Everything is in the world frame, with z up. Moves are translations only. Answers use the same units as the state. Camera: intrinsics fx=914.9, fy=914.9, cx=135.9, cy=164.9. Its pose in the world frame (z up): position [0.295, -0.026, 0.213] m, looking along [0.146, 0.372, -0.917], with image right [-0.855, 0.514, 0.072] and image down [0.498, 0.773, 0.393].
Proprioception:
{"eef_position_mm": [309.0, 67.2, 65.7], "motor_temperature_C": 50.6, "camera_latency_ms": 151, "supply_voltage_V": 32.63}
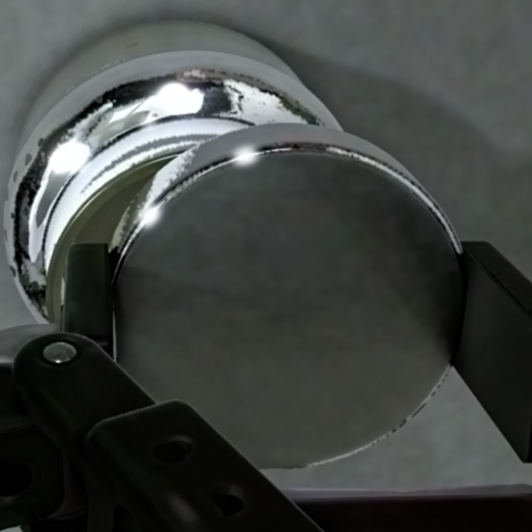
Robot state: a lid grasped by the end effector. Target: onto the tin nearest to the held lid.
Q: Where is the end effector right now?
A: [309.0, 67.2, 65.7]
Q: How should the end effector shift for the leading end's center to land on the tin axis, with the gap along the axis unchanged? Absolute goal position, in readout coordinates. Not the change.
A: [322.1, 65.1, 65.7]
